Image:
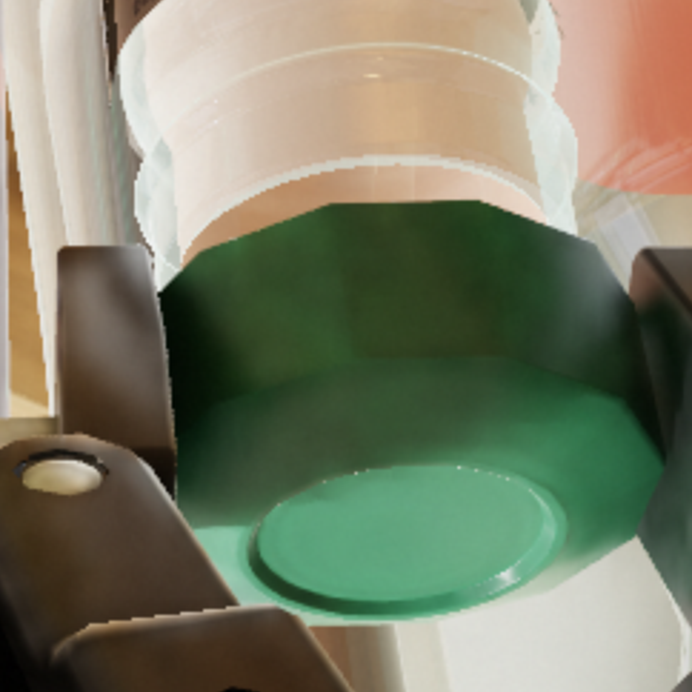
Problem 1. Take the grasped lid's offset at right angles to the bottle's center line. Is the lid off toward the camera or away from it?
toward

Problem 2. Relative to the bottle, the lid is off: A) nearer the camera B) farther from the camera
A

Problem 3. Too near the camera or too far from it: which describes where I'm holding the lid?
Too near the camera.

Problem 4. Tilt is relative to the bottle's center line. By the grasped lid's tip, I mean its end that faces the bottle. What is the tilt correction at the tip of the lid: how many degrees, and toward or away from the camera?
5° toward the camera
